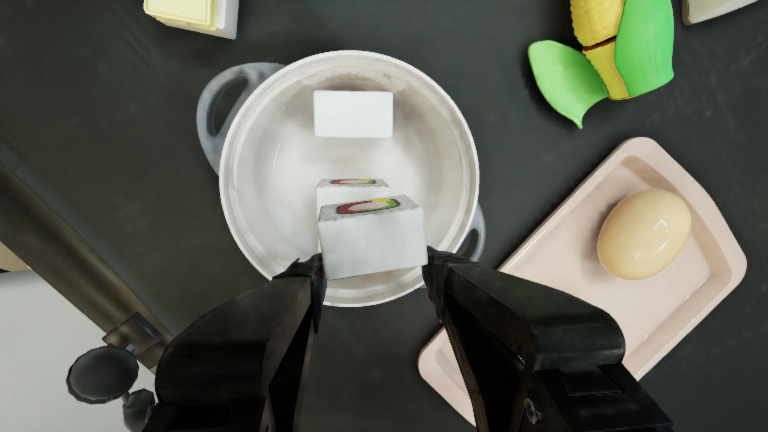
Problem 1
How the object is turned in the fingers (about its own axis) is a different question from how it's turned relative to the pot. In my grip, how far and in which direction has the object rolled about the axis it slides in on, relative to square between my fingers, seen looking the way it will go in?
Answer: 7° counterclockwise
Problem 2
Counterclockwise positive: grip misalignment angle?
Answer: +7°
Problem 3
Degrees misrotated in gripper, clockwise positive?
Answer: -7°
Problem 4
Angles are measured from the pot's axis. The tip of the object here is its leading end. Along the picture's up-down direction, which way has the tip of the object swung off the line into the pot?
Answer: Downward
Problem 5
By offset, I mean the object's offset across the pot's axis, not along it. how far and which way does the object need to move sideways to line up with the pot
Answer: 4.6 mm left
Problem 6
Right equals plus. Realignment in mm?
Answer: -4.6 mm
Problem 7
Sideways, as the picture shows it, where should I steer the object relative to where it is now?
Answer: Further left
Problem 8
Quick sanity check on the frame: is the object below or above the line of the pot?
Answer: Below
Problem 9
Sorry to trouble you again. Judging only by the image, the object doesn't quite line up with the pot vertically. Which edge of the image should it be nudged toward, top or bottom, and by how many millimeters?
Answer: Top, 13.8 mm
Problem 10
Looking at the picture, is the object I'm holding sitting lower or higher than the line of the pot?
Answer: lower
